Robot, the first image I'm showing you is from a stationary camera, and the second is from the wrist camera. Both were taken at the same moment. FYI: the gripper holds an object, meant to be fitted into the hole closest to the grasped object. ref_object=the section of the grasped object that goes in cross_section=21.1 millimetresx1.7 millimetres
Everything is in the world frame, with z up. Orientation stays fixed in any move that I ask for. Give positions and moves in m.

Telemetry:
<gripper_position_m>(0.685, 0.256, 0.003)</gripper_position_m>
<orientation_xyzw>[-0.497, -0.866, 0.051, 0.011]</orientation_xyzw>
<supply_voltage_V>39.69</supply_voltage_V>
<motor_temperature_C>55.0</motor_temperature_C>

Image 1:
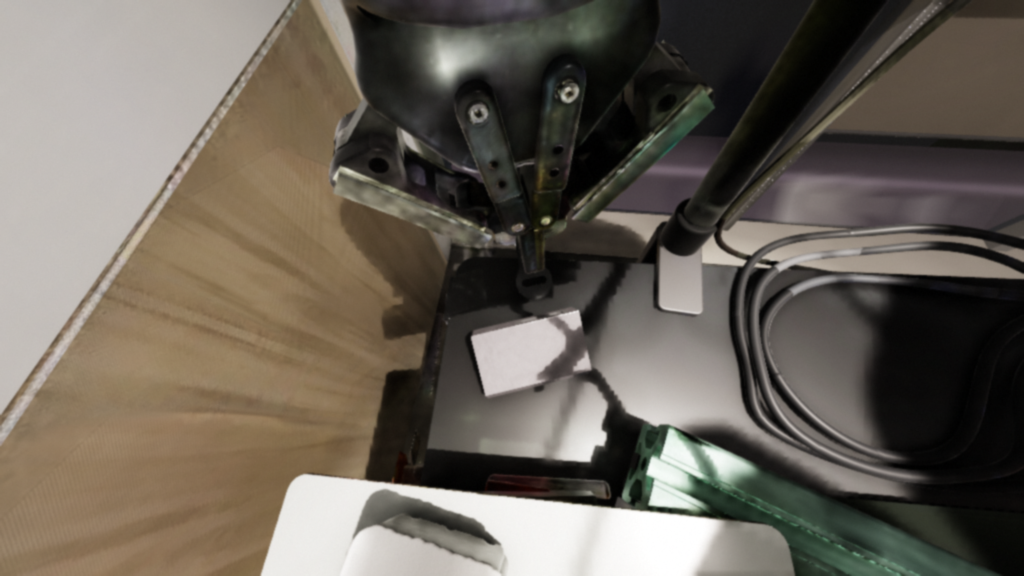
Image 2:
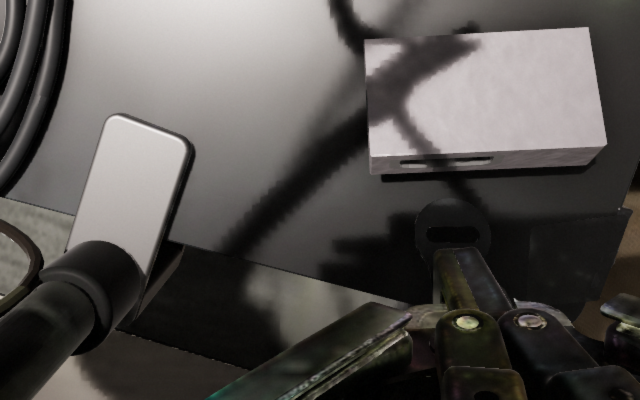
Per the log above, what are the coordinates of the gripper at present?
(0.685, 0.256, 0.003)
